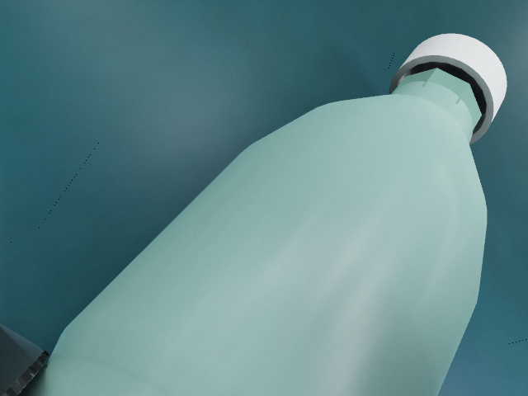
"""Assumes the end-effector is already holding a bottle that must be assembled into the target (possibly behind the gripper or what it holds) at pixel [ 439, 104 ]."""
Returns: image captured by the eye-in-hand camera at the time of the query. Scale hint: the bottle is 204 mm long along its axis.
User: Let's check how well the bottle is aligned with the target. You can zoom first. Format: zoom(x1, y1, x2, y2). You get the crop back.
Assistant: zoom(208, 0, 528, 320)
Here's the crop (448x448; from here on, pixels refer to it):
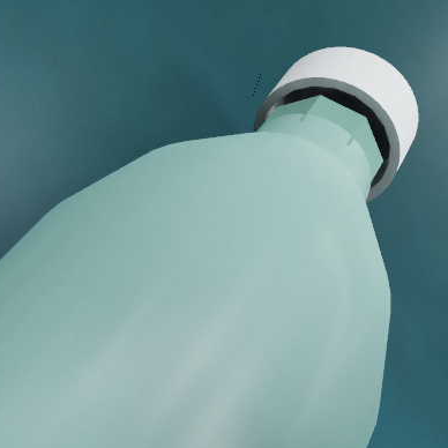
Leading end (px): (319, 152)
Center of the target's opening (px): (323, 145)
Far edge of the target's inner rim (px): (295, 189)
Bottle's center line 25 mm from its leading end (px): (274, 217)
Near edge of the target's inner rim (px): (355, 96)
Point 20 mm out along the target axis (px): (289, 198)
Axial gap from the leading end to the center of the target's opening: 3.2 mm
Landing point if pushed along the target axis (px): (325, 144)
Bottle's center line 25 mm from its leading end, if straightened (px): (275, 220)
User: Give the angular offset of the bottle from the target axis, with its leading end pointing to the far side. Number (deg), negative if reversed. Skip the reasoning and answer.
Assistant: 1
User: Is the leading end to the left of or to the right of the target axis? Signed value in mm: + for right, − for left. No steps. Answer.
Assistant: 0.0
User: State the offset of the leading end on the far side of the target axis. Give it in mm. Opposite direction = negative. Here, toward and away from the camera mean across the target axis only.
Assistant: -0.5
